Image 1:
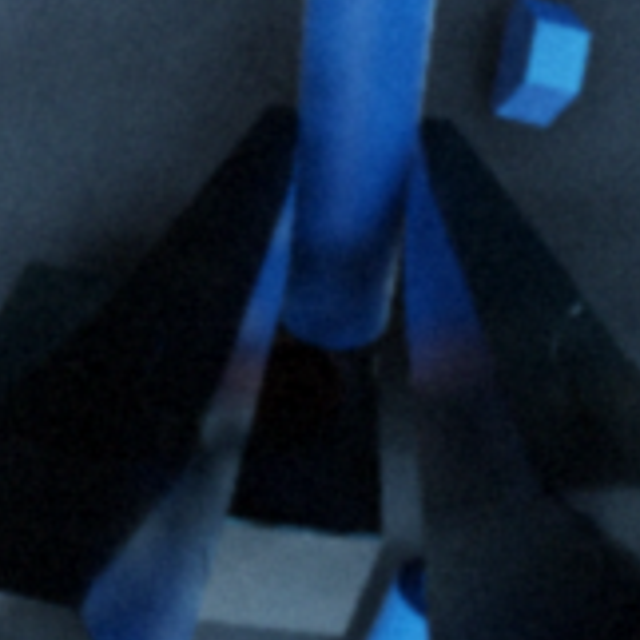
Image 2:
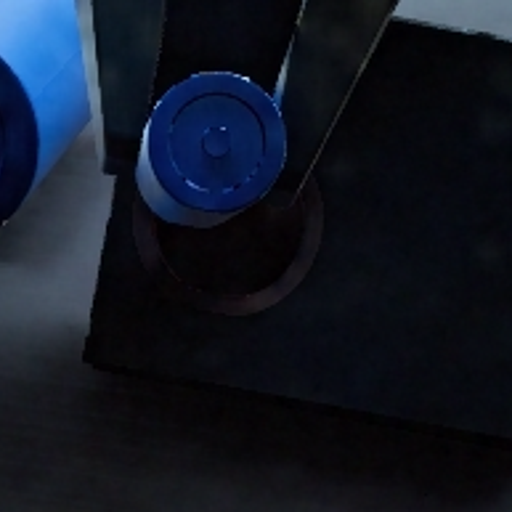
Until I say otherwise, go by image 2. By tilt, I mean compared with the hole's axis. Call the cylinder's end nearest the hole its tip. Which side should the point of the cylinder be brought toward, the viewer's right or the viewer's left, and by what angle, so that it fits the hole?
The viewer's right, 4°
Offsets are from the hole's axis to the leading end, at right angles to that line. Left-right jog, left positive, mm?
-3.5 mm
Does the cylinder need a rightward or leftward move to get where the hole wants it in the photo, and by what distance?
Rightward, 3.5 mm
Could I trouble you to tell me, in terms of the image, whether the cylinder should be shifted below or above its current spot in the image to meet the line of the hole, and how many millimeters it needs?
Below, 6.0 mm
